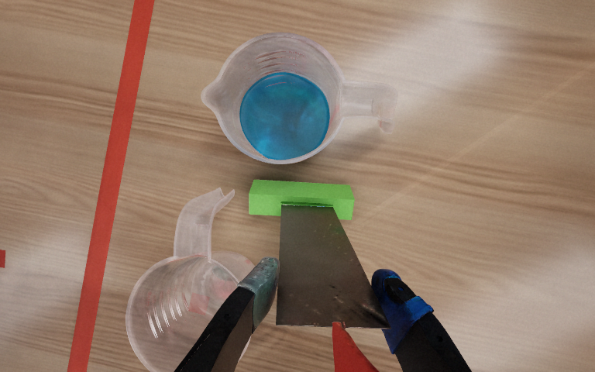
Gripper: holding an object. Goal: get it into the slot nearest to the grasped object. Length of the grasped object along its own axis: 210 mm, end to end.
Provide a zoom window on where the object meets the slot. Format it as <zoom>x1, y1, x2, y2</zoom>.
<zoom>160, 112, 420, 372</zoom>
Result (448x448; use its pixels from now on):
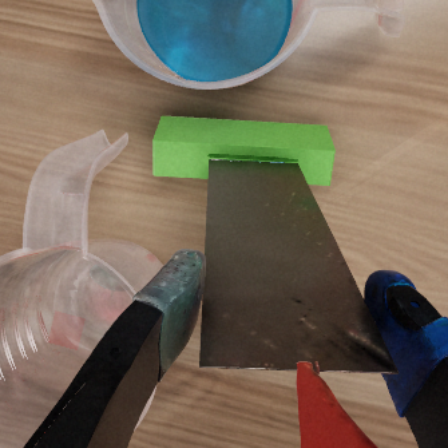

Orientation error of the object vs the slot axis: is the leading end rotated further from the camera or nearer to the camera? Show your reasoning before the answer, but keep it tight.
Leading end at (253, 161)
50 mm back along its center line: (264, 198)
If it were straight, that would be at (255, 219)
The difference has a component of 19.7 px nearer to the camera
At about 2.09 px/mm, that's 19.7 / 2.09 = 9.4 mm
Its rear end leans asin(9.4 / 50) = 11° that way, so its leading end points further from the camera
=> further

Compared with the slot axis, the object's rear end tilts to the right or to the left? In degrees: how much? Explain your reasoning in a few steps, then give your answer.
Leading end at (253, 161)
50 mm back along its center line: (264, 198)
If it were straight, that would be at (255, 219)
The difference has a component of 10.2 px to the right
At about 2.48 px/mm, that's 10.2 / 2.48 = 4.1 mm
Its rear end leans asin(4.1 / 50) = 5° that way, so its leading end points to the left
=> right, 5 deg

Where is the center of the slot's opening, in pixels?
(253, 157)

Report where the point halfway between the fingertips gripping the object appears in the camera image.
(286, 247)

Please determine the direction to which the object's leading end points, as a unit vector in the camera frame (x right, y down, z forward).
[-0.06, -0.24, 0.97]

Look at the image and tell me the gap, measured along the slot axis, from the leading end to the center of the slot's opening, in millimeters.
2.9 mm

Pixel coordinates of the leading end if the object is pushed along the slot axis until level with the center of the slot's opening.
(253, 158)
